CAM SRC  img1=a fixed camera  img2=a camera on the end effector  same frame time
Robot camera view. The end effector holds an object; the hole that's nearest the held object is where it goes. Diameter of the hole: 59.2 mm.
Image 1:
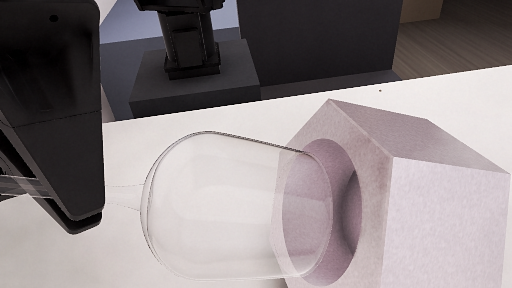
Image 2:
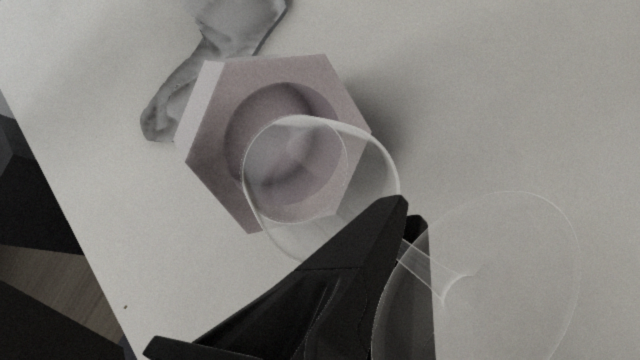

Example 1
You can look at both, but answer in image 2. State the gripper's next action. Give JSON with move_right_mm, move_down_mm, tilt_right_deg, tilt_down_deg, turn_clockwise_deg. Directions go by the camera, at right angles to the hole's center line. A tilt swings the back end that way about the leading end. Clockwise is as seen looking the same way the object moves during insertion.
{"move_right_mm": -4.3, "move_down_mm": -12.0, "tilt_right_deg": 1, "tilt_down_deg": 0, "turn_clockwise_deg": 0}
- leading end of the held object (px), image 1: [298, 212]
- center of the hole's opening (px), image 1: [314, 209]
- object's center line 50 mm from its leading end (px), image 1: [186, 201]
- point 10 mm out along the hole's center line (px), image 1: [293, 207]
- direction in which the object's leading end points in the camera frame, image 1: [0.92, 0.15, 0.36]
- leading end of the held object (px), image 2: [295, 169]
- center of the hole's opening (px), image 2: [285, 146]
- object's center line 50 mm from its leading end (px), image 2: [336, 201]
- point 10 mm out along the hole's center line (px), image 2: [292, 150]
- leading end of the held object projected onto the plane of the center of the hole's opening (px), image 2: [294, 169]
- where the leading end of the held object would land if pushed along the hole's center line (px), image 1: [299, 212]
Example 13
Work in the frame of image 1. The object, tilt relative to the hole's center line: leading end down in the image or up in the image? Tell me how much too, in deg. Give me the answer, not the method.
down, 1°
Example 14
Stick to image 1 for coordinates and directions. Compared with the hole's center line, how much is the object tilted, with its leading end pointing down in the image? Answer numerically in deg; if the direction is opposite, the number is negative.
1
